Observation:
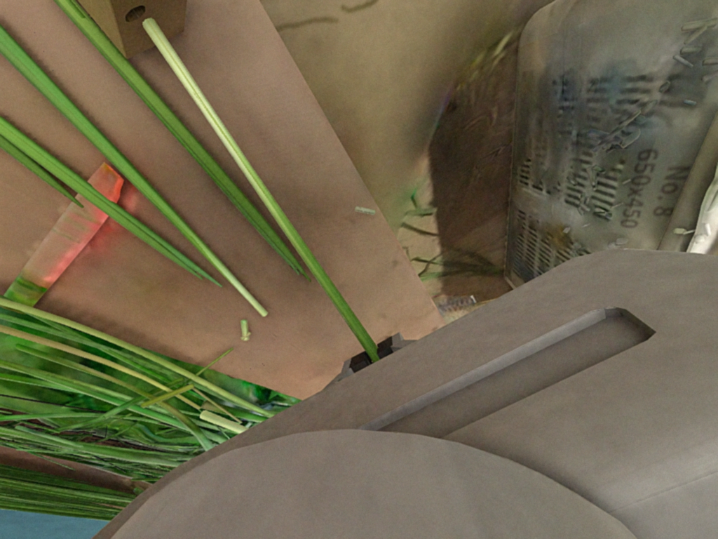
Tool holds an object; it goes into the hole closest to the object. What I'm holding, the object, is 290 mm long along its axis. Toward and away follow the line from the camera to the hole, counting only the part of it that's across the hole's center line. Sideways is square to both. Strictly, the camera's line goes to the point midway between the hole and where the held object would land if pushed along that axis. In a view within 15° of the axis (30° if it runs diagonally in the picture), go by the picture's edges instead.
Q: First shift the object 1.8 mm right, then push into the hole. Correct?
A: No. That move goes the wrong way. Tilt the object's tail end 3.7° right and 13.6° away from the camera, pivoting on its leading end. Move the object 1.8 mm left. Then slide it straight in.

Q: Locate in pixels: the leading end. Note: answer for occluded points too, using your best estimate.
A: (146, 20)

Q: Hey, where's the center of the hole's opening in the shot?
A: (135, 13)

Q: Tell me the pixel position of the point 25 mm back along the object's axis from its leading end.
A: (194, 90)

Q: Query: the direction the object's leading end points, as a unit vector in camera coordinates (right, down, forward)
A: [-0.50, -0.81, -0.31]

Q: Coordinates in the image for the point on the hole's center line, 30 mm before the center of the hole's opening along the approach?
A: (201, 100)

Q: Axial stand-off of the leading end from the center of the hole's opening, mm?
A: 2.8 mm

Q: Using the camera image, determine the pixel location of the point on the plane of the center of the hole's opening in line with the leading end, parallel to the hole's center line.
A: (139, 10)
